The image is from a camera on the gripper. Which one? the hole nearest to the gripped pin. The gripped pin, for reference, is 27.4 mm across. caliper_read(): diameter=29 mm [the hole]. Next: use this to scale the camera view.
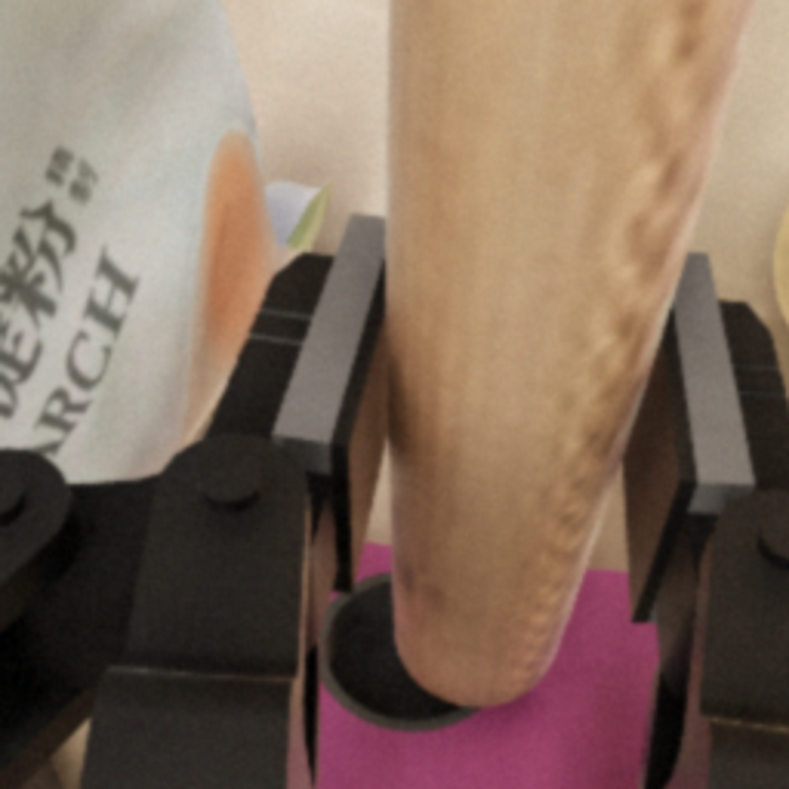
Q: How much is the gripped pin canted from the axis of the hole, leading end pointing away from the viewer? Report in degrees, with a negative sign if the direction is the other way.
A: 10

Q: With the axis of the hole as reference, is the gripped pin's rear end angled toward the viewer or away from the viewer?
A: toward

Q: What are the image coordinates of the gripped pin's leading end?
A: (476, 634)

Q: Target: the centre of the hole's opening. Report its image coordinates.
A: (410, 647)

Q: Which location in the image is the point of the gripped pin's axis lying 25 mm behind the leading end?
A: (485, 571)

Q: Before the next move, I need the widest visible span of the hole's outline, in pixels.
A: 169

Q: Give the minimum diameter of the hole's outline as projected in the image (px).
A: 139

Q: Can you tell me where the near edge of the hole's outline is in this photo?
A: (401, 719)

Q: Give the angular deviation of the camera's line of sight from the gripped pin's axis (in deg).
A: 22

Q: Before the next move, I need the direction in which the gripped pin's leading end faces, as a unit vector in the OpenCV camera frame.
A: [-0.10, 0.75, 0.66]

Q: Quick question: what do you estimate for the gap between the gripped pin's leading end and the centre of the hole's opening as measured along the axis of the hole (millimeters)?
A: 5.0

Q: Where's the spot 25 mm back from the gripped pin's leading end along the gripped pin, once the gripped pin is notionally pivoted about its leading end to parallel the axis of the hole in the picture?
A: (489, 548)

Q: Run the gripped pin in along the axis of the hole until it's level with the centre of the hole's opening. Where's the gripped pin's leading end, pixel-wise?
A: (474, 648)
